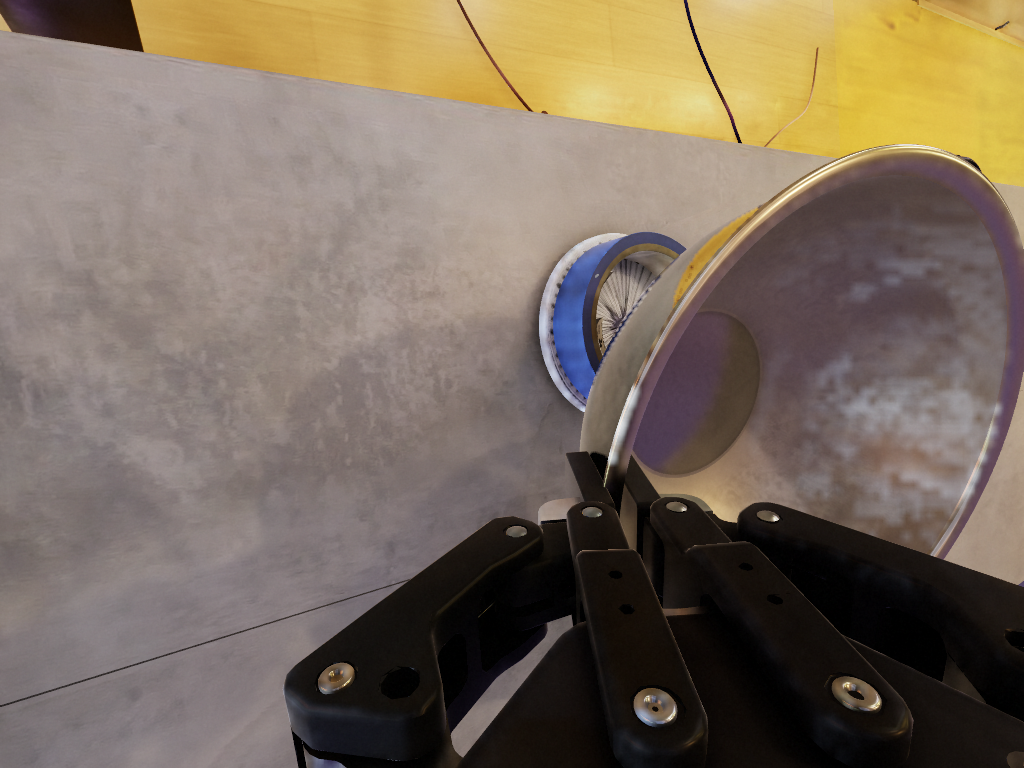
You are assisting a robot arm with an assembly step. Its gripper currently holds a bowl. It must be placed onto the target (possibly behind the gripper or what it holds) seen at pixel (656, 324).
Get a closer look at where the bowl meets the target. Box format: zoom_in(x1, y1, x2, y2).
zoom_in(450, 200, 950, 700)
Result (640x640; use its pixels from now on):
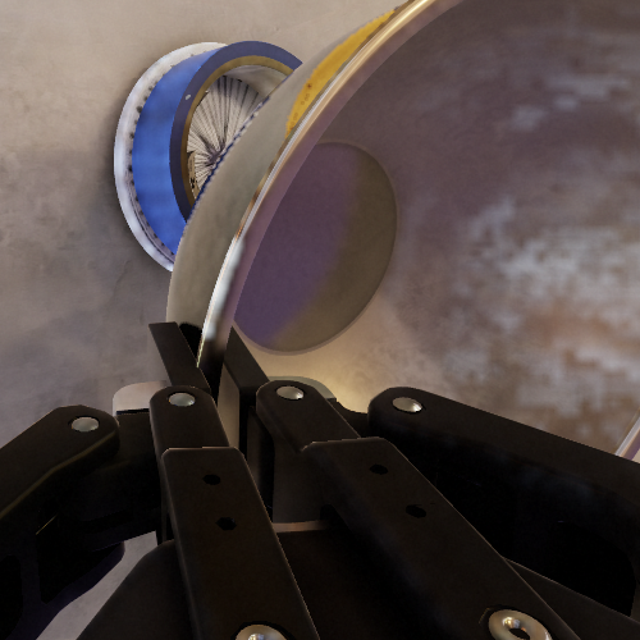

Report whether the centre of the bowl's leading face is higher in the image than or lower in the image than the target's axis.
Lower

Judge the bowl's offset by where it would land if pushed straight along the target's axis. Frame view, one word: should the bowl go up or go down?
up

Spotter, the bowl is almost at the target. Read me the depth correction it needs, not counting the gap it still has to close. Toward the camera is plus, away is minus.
-4 mm

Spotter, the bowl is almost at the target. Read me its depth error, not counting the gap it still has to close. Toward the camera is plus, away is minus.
+4 mm

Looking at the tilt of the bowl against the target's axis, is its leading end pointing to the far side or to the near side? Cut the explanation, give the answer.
Far side

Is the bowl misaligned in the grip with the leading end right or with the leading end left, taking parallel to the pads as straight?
Left

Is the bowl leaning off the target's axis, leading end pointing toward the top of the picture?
Yes

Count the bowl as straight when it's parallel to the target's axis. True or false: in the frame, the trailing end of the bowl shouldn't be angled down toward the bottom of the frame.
True

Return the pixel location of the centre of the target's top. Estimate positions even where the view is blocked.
(264, 158)

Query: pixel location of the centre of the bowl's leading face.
(313, 250)

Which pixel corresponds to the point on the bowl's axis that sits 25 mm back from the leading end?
(365, 272)

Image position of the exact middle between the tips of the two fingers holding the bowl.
(189, 360)

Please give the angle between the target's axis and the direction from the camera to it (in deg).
45

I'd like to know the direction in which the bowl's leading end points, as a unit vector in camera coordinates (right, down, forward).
[-0.40, -0.28, 0.87]

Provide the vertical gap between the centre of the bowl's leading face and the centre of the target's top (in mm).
29

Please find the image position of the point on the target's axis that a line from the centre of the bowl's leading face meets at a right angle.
(322, 153)

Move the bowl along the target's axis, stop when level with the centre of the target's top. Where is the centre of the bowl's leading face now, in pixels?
(256, 246)
